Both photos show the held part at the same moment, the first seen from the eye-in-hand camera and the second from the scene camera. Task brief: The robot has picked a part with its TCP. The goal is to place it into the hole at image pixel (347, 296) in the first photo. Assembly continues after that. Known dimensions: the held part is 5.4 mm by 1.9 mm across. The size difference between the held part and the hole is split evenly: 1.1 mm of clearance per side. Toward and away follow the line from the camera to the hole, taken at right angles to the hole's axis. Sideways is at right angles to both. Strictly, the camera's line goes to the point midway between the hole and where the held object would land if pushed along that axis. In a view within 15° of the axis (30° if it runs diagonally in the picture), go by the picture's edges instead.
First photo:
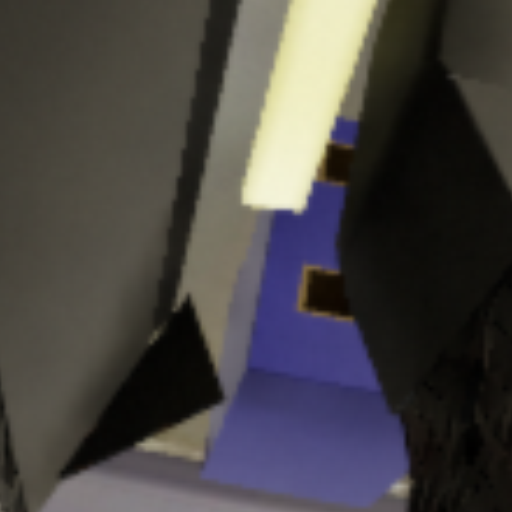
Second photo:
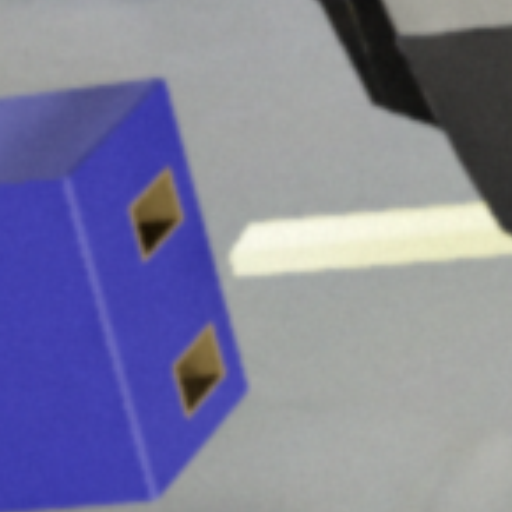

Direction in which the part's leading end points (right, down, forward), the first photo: [-0.13, 0.65, 0.75]
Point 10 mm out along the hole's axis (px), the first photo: (374, 247)
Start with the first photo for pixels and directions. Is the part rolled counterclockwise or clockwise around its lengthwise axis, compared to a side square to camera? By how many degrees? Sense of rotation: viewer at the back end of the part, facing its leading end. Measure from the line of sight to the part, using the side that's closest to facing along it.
Counterclockwise, 12°
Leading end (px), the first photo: (272, 198)
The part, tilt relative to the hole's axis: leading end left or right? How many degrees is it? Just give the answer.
Right, 1°
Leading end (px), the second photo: (243, 249)
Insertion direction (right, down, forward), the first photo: [-0.13, 0.63, 0.76]
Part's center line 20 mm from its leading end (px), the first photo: (314, 63)
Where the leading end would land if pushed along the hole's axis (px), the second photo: (215, 252)
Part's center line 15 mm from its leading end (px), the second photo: (416, 234)
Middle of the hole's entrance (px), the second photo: (156, 213)
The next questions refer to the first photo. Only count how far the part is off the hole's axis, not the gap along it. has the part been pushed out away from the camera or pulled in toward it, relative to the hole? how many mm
pushed out away from the camera, 5.0 mm
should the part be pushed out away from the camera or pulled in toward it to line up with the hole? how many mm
pulled in toward the camera, 5.0 mm
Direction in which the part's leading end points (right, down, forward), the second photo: [-0.86, 0.05, 0.51]
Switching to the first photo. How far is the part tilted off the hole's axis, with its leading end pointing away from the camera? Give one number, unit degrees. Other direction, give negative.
-1
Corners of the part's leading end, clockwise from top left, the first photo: (243, 186), (302, 193), (301, 210), (242, 204)
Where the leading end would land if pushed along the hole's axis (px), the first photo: (268, 211)
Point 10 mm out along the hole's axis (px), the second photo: (271, 200)
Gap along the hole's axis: 0.0025 m
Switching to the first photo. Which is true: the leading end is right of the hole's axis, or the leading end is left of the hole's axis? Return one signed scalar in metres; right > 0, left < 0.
-0.0097
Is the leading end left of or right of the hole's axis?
Left
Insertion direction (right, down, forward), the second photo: [-0.85, 0.07, 0.52]
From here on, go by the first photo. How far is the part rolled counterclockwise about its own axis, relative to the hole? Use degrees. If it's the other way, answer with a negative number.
6
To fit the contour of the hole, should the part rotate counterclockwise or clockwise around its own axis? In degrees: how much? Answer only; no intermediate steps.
Clockwise, 6°
